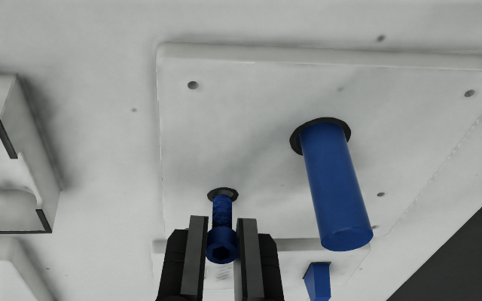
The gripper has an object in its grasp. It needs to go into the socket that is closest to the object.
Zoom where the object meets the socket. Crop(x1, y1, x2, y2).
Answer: crop(150, 170, 270, 290)
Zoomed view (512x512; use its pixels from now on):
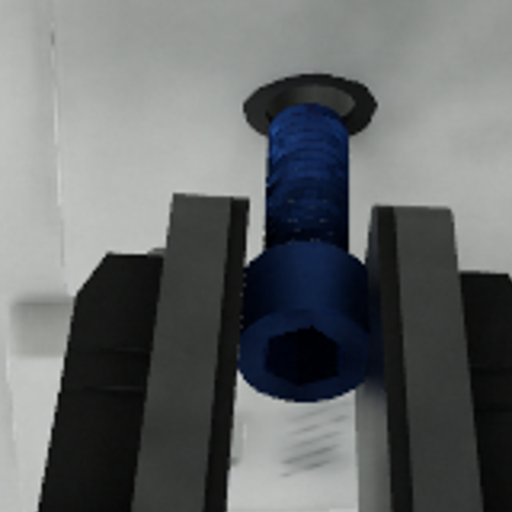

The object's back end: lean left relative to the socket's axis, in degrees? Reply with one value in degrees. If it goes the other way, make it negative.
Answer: 2.8

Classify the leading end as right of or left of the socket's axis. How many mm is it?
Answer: 0 mm

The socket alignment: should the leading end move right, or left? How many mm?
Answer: 0 mm

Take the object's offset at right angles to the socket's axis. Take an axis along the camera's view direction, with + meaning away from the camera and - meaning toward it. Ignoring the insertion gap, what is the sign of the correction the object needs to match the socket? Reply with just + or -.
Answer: -

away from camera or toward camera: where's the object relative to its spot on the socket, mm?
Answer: away from camera, 2 mm

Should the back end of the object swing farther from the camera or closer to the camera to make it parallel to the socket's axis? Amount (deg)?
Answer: 15.4° farther

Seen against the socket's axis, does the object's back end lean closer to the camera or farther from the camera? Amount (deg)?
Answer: 15.4° closer
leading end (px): [308, 133]
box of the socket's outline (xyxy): [265, 85, 355, 134]
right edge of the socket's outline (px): [356, 107]
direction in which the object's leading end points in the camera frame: [-0.02, -0.59, 0.80]
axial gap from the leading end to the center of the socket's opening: 1 mm
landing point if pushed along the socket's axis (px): [307, 120]
